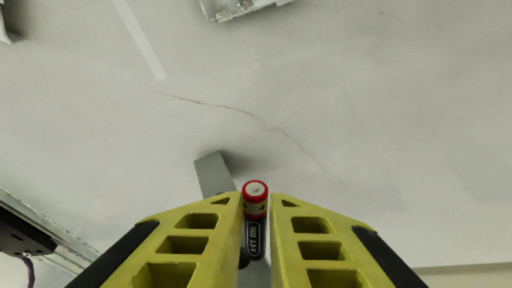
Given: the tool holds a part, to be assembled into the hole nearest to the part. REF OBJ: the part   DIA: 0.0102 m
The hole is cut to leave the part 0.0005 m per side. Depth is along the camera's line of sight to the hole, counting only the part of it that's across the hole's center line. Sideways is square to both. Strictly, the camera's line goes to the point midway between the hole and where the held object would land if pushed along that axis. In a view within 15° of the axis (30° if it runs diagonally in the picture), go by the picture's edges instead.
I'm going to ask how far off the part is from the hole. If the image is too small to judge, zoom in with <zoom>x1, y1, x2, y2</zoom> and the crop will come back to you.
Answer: <zoom>220, 168, 340, 288</zoom>
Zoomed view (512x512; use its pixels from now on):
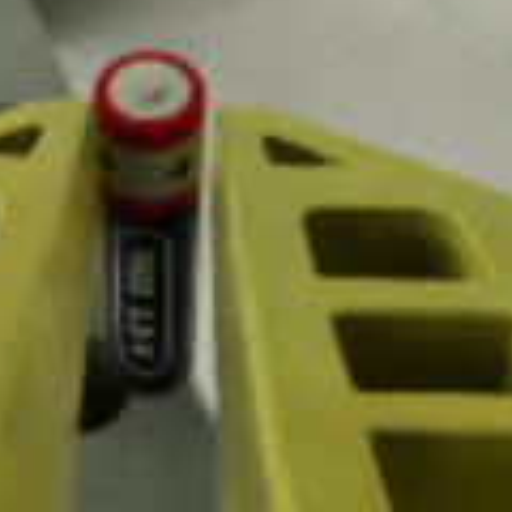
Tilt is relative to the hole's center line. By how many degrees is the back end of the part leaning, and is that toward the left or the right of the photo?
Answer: 15°, toward the right.
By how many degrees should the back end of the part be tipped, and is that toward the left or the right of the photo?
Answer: 15°, toward the left.
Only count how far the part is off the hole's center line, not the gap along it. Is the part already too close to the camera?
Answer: Yes
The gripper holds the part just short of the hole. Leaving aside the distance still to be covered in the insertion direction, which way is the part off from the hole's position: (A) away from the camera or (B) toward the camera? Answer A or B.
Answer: B
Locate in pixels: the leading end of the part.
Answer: (150, 357)
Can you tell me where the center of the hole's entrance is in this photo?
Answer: (87, 384)
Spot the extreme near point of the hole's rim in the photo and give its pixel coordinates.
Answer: (110, 423)
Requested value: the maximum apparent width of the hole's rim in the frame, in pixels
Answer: 101 px
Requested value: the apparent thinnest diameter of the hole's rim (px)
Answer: 85 px
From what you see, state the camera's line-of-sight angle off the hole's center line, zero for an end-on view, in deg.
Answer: 30°
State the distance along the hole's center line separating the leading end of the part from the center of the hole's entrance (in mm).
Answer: 5.7 mm
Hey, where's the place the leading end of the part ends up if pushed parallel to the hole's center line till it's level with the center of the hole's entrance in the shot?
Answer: (162, 379)
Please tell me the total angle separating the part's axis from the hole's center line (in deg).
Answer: 15°
